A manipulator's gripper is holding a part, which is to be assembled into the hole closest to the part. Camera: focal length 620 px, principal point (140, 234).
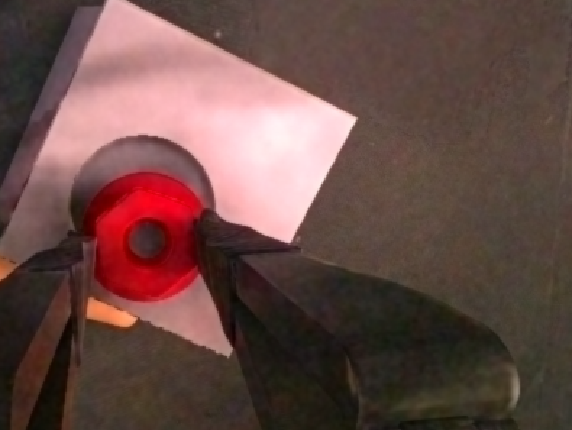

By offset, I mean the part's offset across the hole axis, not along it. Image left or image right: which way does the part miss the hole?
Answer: Image right

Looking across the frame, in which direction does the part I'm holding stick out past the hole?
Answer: To the right.

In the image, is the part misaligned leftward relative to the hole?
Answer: No

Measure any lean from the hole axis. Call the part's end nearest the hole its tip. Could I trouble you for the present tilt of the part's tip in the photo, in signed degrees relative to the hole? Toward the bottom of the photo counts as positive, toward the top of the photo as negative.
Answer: +6.0°

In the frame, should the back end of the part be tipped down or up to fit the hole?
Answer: down

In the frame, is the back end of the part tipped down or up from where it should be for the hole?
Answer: up

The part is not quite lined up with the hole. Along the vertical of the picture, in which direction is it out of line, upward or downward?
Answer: Downward

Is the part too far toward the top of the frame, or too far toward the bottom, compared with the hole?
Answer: Too far toward the bottom

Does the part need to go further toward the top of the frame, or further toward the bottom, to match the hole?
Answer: Further toward the top
